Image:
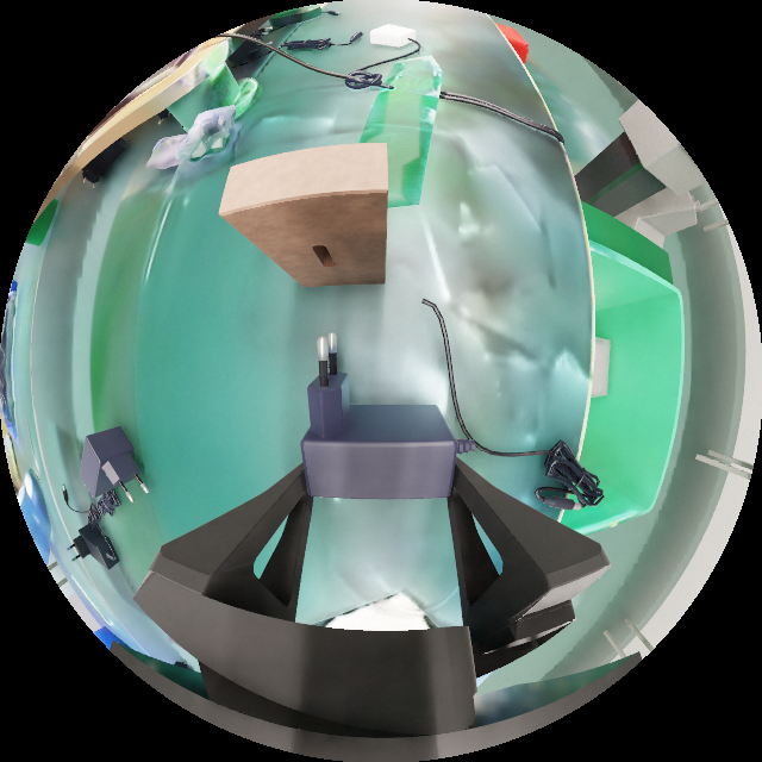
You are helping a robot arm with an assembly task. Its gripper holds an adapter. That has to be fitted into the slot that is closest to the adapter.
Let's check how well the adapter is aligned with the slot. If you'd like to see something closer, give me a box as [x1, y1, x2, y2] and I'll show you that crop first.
[160, 180, 490, 510]
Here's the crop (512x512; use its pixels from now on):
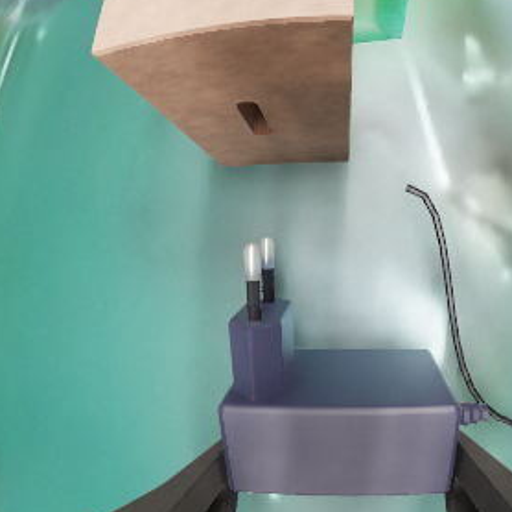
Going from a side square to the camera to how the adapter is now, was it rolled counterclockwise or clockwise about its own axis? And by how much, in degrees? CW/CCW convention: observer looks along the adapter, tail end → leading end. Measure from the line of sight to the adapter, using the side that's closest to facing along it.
counterclockwise, 12°
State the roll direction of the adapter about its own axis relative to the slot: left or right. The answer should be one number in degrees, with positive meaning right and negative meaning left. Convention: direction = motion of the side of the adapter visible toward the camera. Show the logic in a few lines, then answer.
Across its leading end, its midline runs from (252, 239) to (266, 239)
Matched to the slot, that would run from (252, 239) to (266, 239)
So it's rolled about 0°
So: 0
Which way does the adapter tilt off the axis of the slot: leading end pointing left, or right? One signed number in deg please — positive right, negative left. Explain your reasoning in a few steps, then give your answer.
Leading end at (259, 239)
50 mm back along its center line: (269, 411)
If it were straight, that would be at (265, 424)
The difference has a component of 5.4 px right
At about 3.48 px/mm, that's 5.4 / 3.48 = 1.6 mm
Its tail end leans asin(1.6 / 50) = 2° that way, so its leading end points left
So: -2
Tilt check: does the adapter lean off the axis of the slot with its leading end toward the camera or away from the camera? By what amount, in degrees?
toward, 10°
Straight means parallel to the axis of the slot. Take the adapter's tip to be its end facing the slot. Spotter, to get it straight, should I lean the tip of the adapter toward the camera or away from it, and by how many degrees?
Away from the camera, 10°
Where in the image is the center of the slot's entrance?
(255, 120)
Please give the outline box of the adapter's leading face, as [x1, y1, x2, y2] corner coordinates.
[244, 236, 272, 243]
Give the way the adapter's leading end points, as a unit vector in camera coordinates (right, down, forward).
[0.00, -0.97, -0.26]
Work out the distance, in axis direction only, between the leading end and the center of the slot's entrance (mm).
31.4 mm
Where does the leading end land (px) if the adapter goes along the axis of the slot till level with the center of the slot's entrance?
(261, 126)
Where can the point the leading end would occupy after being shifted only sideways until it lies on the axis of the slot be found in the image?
(252, 237)
